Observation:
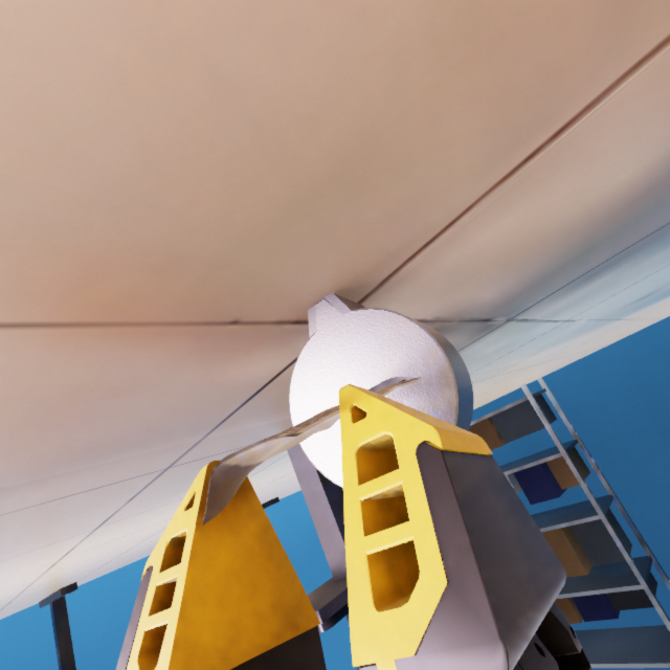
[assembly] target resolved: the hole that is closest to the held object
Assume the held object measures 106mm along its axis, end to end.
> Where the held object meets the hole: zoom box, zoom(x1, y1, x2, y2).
zoom(140, 250, 510, 620)
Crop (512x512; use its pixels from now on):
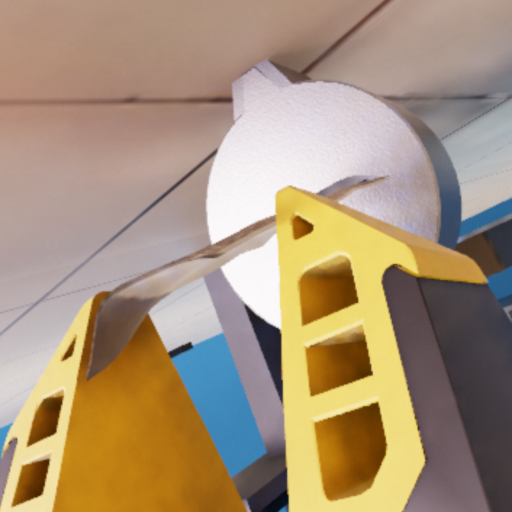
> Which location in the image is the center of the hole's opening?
(309, 205)
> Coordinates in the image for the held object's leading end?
(321, 207)
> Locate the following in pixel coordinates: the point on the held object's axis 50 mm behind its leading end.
(258, 238)
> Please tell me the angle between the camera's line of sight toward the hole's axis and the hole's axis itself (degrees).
25°
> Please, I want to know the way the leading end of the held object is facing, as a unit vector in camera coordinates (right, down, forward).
[0.43, -0.02, 0.90]
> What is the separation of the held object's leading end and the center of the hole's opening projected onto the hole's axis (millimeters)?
8.6 mm
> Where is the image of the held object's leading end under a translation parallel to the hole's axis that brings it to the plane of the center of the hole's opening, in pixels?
(331, 206)
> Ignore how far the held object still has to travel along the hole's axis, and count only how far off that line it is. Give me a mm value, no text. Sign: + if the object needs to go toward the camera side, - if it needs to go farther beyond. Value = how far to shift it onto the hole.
-8.8
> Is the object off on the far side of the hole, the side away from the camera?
No
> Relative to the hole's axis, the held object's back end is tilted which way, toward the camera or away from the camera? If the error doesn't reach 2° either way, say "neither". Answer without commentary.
toward
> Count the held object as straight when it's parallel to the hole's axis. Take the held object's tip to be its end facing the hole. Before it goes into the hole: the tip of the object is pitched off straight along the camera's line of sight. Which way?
Away from the lens
